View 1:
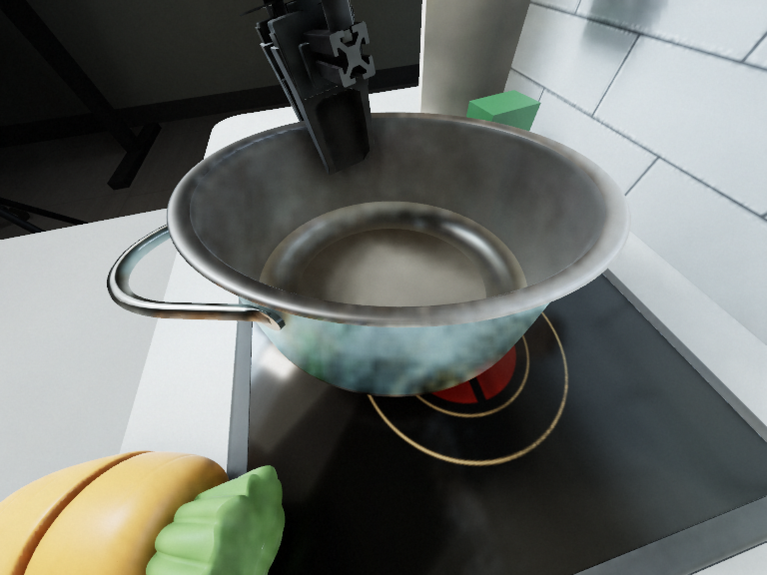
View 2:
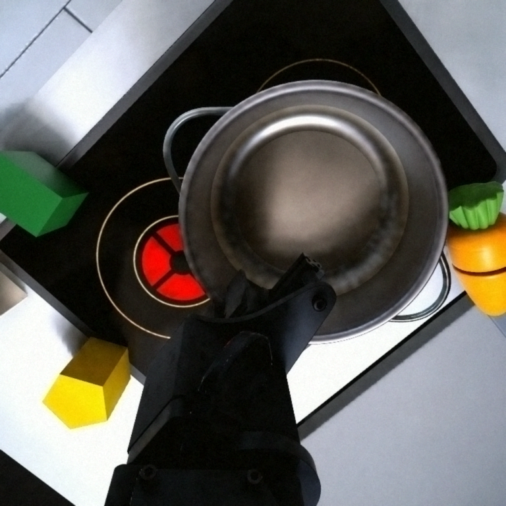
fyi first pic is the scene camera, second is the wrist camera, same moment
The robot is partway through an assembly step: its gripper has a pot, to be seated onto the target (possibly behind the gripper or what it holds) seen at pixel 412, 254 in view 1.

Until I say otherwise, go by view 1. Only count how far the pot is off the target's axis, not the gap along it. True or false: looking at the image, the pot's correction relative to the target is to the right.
True
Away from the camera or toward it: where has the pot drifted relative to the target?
Toward it
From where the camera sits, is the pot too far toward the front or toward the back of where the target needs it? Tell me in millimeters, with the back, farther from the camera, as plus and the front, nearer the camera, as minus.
-31 mm
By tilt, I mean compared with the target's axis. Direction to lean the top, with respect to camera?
Toward the camera.
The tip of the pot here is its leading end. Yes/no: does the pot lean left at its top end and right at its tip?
no
